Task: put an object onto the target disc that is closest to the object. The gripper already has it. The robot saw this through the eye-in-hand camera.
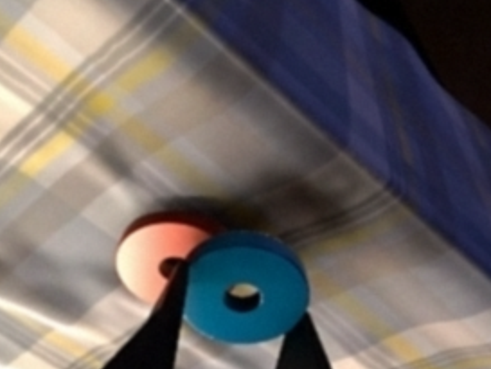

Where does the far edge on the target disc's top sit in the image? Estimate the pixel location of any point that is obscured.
x=173, y=311
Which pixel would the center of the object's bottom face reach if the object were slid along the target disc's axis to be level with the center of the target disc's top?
x=243, y=269
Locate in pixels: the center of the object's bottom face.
x=242, y=282
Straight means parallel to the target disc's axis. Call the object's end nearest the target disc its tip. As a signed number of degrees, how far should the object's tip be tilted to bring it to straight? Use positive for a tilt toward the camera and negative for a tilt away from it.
+5°
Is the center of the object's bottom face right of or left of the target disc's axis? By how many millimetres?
24 mm right
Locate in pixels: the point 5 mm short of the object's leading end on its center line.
x=242, y=292
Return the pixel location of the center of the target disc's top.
x=176, y=269
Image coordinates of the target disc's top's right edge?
x=238, y=278
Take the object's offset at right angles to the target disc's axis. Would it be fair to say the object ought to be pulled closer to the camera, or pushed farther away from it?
pushed
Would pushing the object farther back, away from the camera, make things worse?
No
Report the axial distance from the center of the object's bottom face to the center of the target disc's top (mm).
6
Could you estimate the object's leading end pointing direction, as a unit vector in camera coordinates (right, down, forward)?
[0.06, -0.55, 0.83]
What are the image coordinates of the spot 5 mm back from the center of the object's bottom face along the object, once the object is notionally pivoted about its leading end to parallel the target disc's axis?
x=241, y=293
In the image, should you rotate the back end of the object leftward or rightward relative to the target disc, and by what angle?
Leftward, 2°
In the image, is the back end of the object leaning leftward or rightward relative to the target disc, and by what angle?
Rightward, 2°
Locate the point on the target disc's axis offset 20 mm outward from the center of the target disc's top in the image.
x=168, y=312
